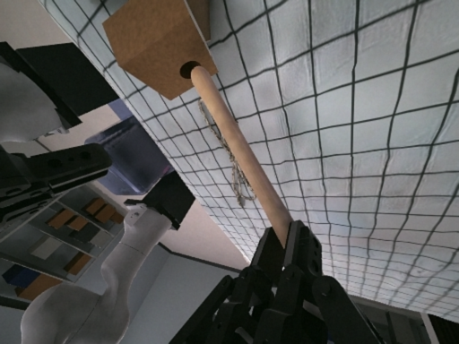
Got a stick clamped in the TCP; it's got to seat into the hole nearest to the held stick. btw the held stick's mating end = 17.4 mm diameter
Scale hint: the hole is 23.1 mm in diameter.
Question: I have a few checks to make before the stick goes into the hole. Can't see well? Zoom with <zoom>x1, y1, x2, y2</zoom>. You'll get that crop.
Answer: <zoom>140, 0, 300, 160</zoom>
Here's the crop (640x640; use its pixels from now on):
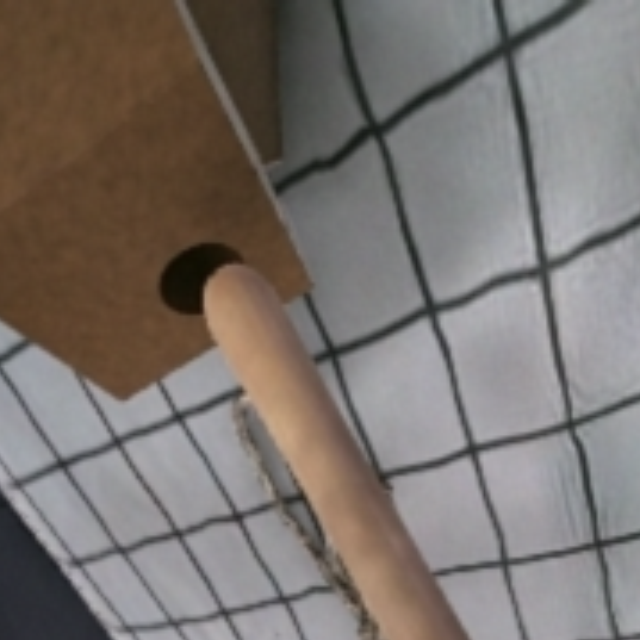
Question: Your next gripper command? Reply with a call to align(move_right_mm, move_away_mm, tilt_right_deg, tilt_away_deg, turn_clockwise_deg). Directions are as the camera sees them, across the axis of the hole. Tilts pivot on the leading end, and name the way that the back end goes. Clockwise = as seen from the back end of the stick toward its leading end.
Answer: align(-5.1, 14.3, -6, 4, 0)
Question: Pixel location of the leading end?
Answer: (228, 287)
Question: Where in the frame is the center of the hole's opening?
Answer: (203, 281)
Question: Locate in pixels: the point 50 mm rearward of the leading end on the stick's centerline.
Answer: (330, 466)
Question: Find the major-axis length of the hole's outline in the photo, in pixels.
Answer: 91 px
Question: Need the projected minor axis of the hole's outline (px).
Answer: 67 px
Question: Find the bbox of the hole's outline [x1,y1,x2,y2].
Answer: [158, 242, 245, 314]
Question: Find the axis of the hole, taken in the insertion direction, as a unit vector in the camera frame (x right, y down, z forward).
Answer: [-0.38, -0.92, 0.04]
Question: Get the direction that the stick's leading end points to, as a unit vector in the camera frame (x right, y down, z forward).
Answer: [-0.47, -0.87, 0.12]
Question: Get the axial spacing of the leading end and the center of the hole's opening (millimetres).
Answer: 15 mm
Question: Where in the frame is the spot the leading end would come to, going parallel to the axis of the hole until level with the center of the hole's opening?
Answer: (205, 230)
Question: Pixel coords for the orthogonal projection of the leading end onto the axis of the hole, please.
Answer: (224, 333)
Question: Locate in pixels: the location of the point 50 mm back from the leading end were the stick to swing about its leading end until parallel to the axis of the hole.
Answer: (310, 483)
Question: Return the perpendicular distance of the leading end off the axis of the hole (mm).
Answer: 15 mm
